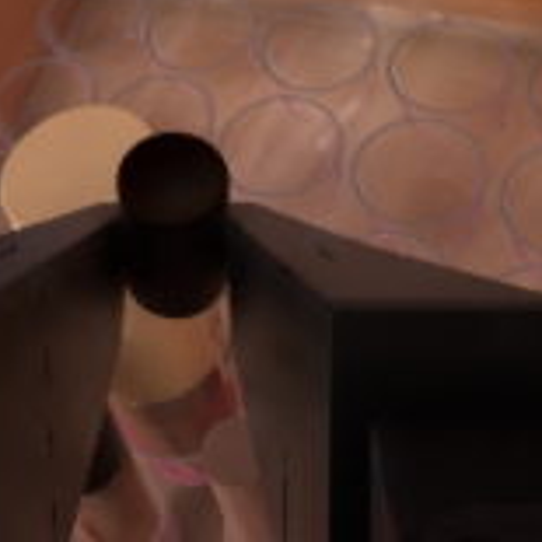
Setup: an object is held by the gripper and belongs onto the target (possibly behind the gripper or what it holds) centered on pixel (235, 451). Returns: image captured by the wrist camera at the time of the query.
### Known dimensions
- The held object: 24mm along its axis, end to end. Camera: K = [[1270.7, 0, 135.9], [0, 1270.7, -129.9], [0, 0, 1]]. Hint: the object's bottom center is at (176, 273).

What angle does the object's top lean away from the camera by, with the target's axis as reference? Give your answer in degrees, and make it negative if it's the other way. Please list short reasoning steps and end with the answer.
If it were straight, the object would be seen about 37° from end-on
It's seen about 31° from end-on
Its top leans 37 - 31 = 6° closer to the camera, so its bottom points farther from the camera
So: -6
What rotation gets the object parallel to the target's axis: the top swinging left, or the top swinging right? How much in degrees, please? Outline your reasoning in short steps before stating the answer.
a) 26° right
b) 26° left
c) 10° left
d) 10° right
Bottom at (176, 273)
20 mm back along its center line: (172, 189)
If it were straight, that would be at (140, 185)
The difference has a component of 27.4 px right
At about 7.66 px/mm, that's 27.4 / 7.66 = 3.6 mm
Its top leans asin(3.6 / 20) = 10° that way, so its bottom points left
So: c
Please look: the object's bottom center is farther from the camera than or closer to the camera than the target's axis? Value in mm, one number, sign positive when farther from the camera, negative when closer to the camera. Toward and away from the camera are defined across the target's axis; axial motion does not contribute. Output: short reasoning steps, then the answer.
Bottom at (176, 273), target at (235, 451)
Gap along the axis ≈ 34.7 mm
Pushed straight on, it lands at (228, 400)
Its miss has a component of 48.6 px farther from the camera
Scale that way ≈ 6.1 px/mm
Offset = 48.6 / 6.1 = 8.0 mm
So: 8.0
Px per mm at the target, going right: 6.6
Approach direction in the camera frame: [0.25, 0.76, 0.59]
